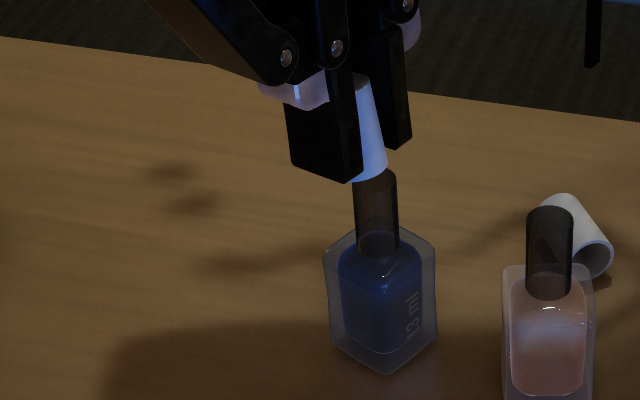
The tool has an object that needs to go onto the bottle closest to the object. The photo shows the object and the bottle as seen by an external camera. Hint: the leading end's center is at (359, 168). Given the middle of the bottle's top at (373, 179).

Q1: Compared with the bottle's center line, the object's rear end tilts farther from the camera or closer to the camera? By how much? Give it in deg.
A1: Farther, 10°

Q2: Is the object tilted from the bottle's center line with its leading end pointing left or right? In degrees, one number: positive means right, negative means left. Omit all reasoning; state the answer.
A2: +8

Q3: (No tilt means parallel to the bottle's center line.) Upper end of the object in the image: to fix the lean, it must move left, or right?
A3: right

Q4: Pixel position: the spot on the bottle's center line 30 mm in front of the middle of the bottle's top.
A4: (368, 95)

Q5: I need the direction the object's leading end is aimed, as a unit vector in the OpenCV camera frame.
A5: [0.21, 0.86, 0.46]

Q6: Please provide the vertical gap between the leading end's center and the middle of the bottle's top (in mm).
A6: 4.6 mm

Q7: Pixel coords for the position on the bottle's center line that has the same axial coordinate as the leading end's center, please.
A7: (373, 166)

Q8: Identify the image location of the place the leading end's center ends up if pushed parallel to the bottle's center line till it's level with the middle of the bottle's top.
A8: (360, 180)
